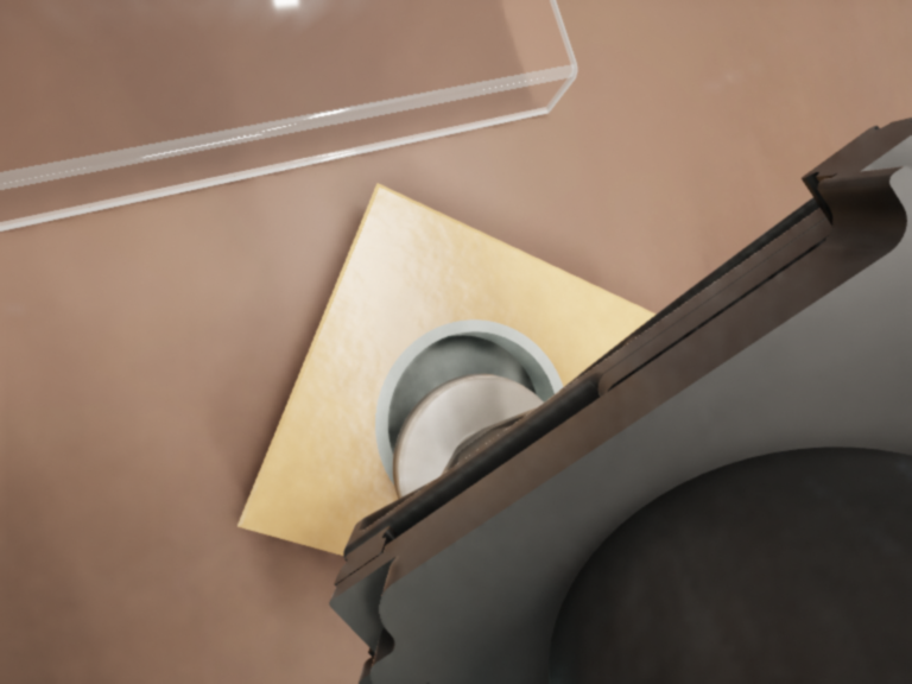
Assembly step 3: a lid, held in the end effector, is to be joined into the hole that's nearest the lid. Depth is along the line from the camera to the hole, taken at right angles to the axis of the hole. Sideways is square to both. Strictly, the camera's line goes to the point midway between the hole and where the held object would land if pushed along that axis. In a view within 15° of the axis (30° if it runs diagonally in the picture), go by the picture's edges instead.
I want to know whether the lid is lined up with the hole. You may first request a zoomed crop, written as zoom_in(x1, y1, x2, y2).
zoom_in(280, 200, 730, 650)
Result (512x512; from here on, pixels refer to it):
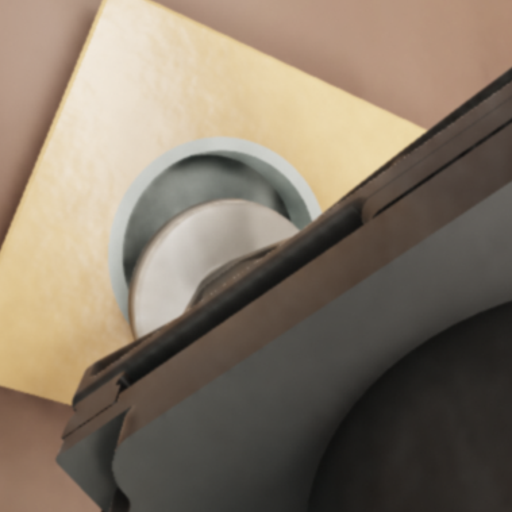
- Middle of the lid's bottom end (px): (227, 298)
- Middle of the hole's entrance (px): (224, 252)
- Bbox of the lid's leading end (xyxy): [128, 198, 317, 401]
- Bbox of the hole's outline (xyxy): [122, 150, 316, 356]
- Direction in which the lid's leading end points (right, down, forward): [-0.28, 0.05, 0.96]
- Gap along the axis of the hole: 4 mm
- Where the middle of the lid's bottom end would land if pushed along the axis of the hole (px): (222, 296)
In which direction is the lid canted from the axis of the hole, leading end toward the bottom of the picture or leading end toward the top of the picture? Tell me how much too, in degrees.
Up, 1°
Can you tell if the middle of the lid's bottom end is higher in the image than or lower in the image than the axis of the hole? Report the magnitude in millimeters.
Lower, 13 mm
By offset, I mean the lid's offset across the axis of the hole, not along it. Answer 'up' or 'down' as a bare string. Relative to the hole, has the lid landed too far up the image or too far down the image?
down
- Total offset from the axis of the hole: 14 mm
